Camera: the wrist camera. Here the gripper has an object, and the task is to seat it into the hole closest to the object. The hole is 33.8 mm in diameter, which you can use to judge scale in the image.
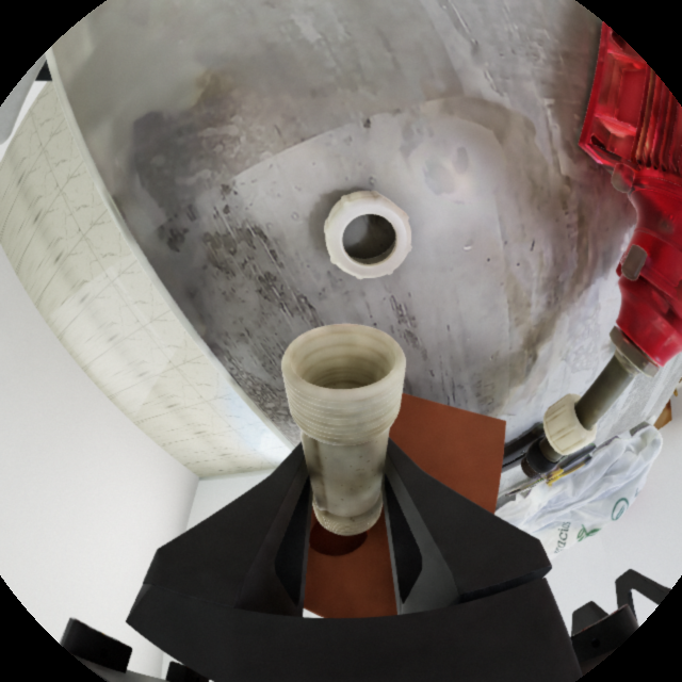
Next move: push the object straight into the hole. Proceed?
No. Swing the object's back end 3° nearer to the camera, pivoting on its leading end. Move the object 7.1 mm to the left and 5.0 mm nearer to the camera. Then slide it straight in.
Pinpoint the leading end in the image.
[347, 506]
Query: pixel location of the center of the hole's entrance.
[334, 523]
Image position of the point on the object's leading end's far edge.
[343, 479]
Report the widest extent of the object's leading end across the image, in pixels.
66 px
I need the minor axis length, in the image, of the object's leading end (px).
57 px
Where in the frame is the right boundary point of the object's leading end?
[380, 502]
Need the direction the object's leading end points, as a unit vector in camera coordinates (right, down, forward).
[0.03, 0.84, 0.54]
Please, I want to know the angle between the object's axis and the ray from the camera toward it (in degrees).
24°
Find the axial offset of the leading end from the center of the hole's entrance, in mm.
8.5 mm
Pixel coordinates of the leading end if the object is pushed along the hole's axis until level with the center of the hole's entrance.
[348, 512]
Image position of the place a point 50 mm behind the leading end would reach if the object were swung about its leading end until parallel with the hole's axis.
[344, 452]
